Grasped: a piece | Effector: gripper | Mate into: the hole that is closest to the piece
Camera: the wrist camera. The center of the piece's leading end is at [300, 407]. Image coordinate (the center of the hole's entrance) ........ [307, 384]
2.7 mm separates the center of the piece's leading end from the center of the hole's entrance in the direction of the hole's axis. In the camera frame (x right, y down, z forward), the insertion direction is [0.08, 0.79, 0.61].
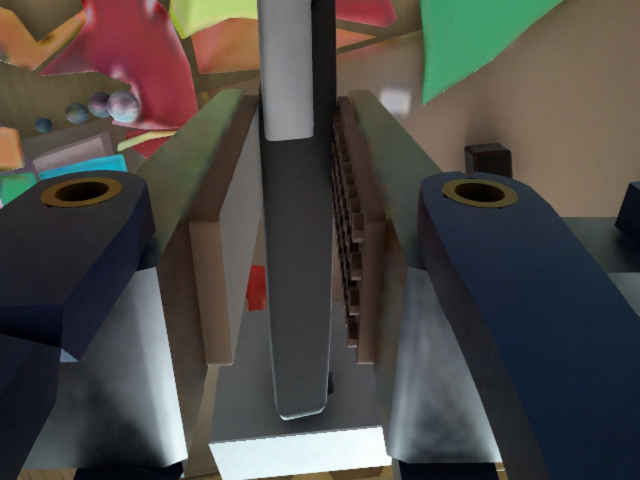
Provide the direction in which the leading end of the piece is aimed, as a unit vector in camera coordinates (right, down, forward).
[-0.02, 0.79, 0.62]
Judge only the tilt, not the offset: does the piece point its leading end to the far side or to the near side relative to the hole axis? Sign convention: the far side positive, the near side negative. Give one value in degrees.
2
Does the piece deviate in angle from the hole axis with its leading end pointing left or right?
left
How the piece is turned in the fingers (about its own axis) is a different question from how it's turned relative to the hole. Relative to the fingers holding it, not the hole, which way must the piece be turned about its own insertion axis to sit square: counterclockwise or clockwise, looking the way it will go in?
Clockwise
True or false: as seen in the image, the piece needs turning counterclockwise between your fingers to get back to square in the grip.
False
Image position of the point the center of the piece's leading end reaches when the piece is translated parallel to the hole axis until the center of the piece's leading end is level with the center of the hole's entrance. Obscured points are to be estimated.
[301, 413]
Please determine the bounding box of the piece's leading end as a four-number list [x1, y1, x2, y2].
[277, 395, 323, 420]
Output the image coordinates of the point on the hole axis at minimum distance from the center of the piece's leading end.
[306, 379]
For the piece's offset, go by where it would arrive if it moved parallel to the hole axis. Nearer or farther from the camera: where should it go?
farther
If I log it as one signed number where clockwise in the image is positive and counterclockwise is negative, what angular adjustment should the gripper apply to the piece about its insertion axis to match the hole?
10°
